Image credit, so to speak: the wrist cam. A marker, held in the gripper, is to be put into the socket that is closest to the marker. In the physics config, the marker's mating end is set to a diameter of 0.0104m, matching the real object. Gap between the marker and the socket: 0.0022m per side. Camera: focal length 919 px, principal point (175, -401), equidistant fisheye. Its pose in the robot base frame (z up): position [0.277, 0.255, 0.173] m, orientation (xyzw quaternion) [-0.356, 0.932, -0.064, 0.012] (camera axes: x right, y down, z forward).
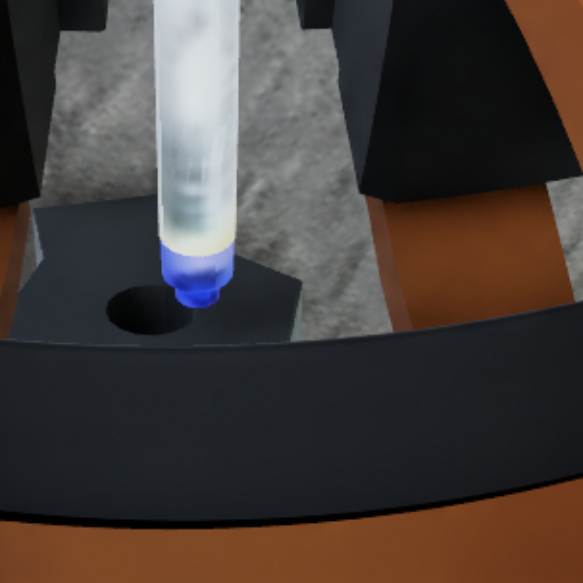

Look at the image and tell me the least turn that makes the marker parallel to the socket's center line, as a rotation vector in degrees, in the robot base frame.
[6, 6, 0]
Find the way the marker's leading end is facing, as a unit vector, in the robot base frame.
[-0.67, 0.73, -0.15]
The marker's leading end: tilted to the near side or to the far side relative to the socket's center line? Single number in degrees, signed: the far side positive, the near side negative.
9
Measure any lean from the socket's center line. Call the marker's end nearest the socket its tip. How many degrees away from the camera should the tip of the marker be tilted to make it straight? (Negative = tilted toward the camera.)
-9°
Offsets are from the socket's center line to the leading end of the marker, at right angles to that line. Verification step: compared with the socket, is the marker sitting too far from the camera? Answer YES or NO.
NO
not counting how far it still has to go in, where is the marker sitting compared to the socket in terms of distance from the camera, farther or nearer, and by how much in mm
nearer, 8.0 mm
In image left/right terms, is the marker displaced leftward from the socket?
No
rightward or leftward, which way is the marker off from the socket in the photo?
rightward
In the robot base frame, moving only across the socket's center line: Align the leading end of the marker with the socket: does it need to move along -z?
Yes
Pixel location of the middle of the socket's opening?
(151, 309)
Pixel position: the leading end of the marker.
(197, 293)
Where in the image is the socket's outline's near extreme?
(151, 335)
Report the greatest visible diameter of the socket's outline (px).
92 px
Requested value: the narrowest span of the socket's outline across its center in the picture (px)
49 px
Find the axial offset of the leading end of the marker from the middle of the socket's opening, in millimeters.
9.0 mm
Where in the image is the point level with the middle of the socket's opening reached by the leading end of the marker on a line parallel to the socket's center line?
(197, 336)
